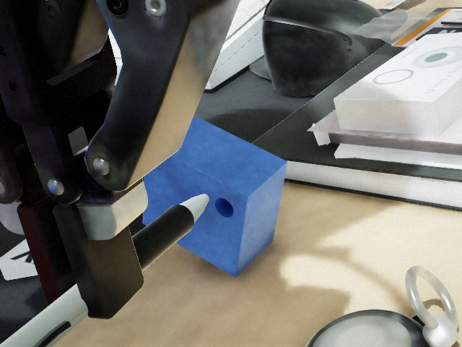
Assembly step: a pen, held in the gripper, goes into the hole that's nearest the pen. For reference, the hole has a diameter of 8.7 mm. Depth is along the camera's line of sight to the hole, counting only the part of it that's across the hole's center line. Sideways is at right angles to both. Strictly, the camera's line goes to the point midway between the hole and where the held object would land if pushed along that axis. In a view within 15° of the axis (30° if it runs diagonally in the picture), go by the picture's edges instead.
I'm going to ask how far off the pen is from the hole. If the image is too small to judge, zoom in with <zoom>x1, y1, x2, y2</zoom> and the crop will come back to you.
<zoom>130, 140, 250, 260</zoom>
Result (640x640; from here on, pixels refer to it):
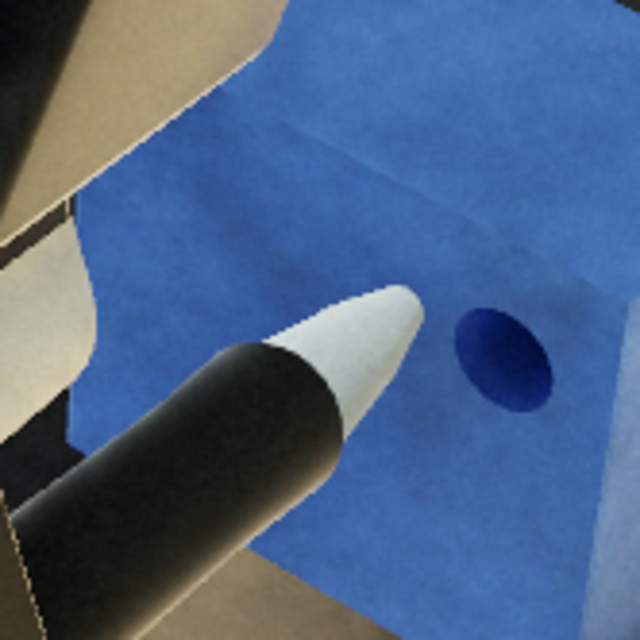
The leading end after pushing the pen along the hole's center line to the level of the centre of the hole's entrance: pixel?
[427, 287]
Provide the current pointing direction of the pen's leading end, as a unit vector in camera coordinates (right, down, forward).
[0.47, -0.38, 0.80]
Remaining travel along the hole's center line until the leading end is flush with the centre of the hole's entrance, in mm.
3.2 mm
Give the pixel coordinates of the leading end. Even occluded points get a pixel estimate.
[401, 309]
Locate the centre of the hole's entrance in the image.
[503, 360]
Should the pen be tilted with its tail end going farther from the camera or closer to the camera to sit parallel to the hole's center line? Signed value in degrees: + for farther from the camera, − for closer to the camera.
10
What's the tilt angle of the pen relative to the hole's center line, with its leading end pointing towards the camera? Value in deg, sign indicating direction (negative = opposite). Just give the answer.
-10
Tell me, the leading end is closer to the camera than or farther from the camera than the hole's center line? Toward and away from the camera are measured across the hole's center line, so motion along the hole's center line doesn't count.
Farther
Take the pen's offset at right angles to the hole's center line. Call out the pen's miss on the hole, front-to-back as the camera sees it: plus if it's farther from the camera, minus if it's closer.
+1.1 mm
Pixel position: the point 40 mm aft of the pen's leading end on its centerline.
[90, 567]
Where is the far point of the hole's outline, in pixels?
[473, 385]
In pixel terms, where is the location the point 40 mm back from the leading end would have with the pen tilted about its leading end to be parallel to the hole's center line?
[36, 615]
